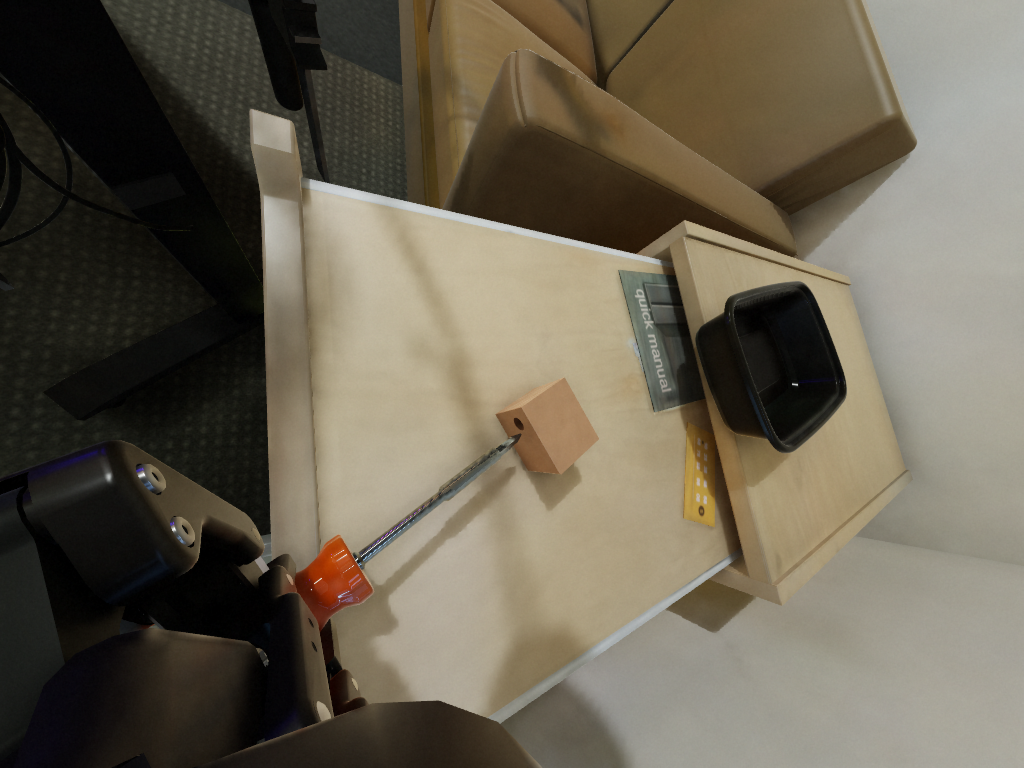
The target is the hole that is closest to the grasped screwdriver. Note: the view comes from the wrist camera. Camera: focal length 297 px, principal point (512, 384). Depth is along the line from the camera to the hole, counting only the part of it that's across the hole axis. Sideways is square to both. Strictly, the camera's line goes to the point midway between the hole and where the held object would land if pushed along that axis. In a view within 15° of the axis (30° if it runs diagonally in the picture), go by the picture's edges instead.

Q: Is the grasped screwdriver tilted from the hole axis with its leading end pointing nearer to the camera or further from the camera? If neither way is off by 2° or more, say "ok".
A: further

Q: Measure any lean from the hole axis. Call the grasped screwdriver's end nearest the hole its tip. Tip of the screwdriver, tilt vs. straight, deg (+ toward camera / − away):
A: -6°

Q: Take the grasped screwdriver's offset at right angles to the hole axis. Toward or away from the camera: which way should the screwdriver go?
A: Away from the camera

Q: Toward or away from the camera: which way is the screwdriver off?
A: Toward the camera

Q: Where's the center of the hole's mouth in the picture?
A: (518, 424)

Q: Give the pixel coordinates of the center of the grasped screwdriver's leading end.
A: (520, 434)

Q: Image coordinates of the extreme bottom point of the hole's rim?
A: (523, 430)

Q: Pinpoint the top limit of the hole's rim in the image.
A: (514, 418)

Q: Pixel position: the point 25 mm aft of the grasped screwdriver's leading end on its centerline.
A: (492, 456)

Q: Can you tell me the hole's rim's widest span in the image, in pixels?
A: 15

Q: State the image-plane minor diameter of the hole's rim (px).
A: 7

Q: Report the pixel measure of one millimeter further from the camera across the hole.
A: 0.7

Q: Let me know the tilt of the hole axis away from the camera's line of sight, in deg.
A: 64

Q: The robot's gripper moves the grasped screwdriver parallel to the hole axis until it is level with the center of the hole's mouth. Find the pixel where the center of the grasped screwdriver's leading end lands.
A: (525, 430)

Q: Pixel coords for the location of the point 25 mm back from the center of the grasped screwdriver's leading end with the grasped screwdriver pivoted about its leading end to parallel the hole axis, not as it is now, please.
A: (490, 456)

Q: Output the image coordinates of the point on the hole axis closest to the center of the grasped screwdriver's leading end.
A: (513, 427)
